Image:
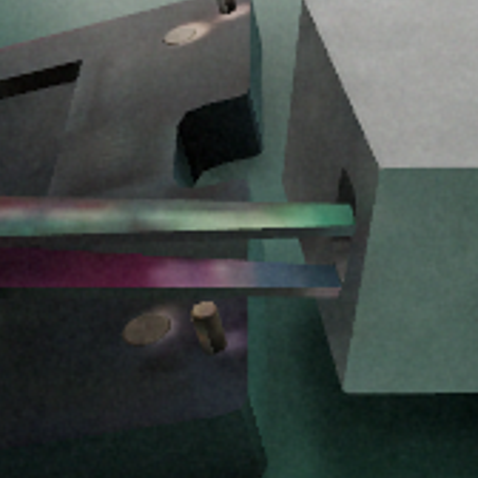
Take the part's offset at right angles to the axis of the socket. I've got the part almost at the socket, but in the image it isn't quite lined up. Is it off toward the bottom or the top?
bottom

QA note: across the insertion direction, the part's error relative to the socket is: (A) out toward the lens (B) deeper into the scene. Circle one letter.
A

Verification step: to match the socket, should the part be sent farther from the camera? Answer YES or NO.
YES

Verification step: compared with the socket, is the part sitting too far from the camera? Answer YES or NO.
NO
